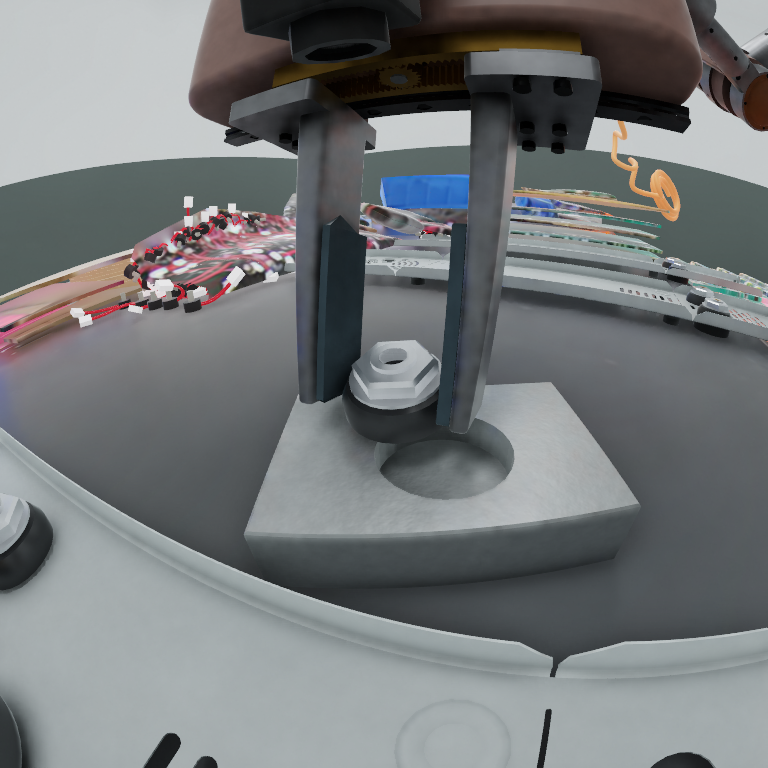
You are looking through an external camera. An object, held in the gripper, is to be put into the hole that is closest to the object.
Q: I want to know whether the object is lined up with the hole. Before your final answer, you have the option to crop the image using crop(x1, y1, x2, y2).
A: crop(210, 230, 570, 590)
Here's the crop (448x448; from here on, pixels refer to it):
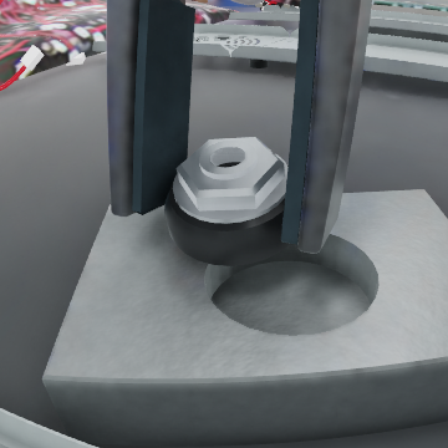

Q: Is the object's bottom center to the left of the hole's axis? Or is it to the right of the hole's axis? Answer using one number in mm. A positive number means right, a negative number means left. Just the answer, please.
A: -11.2

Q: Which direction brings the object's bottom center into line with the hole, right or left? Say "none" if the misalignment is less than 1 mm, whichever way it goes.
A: right

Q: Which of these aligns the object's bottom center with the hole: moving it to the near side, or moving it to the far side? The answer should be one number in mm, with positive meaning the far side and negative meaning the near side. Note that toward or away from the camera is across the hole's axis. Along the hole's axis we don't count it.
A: -15.6

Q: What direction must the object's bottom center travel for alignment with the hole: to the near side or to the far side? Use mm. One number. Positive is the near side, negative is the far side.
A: 15.6

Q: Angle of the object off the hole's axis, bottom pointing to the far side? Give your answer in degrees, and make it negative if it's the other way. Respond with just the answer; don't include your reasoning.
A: 13

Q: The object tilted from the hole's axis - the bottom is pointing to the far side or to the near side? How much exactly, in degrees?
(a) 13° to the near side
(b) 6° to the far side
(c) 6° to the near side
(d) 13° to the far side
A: d
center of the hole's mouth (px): x=292, y=273
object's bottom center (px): x=236, y=213
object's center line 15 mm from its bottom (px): x=227, y=156
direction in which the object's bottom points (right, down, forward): [0.13, 0.76, 0.63]
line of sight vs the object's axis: 48°
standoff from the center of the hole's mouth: 4.3 mm
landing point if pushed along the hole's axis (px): x=236, y=230
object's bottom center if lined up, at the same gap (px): x=292, y=255
